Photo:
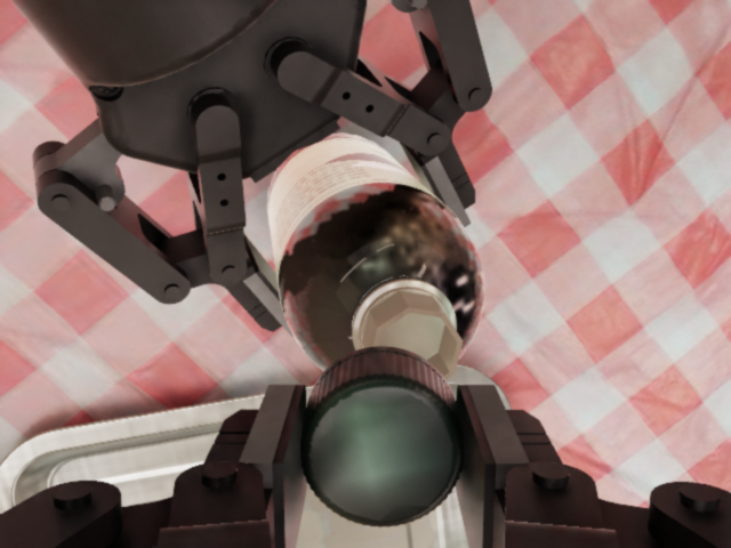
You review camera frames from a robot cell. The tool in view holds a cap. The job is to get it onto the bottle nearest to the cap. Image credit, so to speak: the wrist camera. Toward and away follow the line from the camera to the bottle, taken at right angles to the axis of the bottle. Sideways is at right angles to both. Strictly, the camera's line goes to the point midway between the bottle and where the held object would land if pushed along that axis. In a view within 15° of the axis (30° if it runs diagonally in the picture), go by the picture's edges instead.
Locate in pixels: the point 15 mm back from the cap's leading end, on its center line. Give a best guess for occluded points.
(382, 450)

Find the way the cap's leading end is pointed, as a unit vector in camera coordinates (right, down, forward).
[0.01, -0.22, 0.98]

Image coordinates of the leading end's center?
(381, 417)

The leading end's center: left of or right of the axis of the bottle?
left

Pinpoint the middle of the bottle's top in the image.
(416, 352)

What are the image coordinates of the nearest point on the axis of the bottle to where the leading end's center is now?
(462, 438)

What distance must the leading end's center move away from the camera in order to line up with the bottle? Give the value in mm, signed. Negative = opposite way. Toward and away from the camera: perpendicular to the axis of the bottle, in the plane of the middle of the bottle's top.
11.9

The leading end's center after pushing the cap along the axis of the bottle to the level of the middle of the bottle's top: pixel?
(351, 333)

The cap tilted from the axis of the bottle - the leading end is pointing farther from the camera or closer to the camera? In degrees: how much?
farther, 8°

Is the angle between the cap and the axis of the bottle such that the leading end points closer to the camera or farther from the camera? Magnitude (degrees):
farther, 8°

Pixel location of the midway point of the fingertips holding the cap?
(381, 446)

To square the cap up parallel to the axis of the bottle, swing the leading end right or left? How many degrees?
left, 7°

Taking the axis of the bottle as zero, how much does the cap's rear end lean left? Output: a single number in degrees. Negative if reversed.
7
